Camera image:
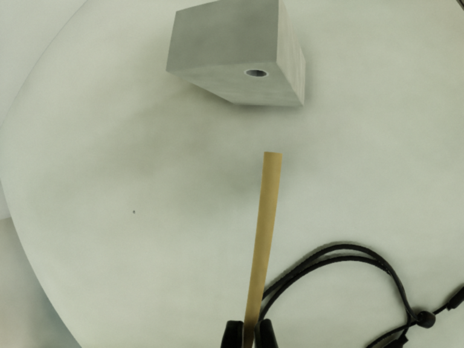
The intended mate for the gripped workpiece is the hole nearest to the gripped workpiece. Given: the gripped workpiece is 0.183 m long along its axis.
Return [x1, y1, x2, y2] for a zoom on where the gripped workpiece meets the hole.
[140, 10, 350, 220]
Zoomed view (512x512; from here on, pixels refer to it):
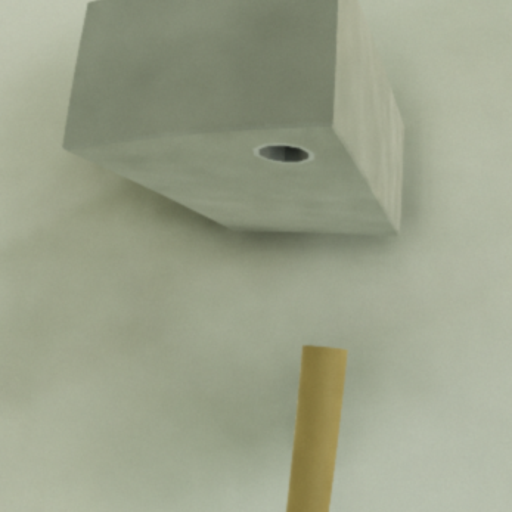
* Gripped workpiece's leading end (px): (324, 348)
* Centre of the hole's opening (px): (283, 154)
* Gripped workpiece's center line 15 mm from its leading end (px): (314, 451)
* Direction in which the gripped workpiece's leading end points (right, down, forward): [0.09, -0.99, -0.05]
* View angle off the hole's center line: 71.1°
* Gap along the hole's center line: 28.7 mm
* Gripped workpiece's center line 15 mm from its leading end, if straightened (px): (313, 450)
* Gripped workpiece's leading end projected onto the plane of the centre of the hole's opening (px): (339, 156)

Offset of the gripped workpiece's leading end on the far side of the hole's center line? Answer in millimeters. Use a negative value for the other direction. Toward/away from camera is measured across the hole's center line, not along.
-1.0
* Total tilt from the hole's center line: 3.3°
